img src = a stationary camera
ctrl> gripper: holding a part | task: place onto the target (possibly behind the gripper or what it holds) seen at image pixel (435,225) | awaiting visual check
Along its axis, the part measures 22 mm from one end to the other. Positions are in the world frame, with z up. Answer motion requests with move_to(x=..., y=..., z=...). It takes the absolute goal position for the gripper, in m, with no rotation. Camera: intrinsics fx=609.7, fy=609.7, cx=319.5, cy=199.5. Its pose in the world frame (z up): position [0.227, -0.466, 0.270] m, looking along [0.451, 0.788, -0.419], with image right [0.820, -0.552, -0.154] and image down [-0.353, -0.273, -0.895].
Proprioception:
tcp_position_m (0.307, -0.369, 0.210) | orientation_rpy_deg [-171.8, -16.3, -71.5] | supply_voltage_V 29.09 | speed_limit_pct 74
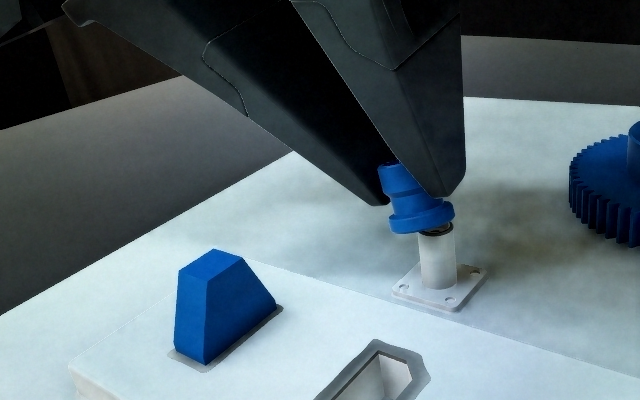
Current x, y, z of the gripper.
(0.307, -0.369, 0.210)
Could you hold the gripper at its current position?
move_to(x=0.307, y=-0.369, z=0.210)
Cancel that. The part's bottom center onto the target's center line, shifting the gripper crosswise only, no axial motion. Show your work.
Now at (0.307, -0.369, 0.210)
Move by (0.005, 0.001, 0.000)
x: 0.307 + 0.005 = 0.312
y: -0.369 + 0.001 = -0.368
z: 0.210 + 0.000 = 0.210
Final answer: move_to(x=0.312, y=-0.368, z=0.210)
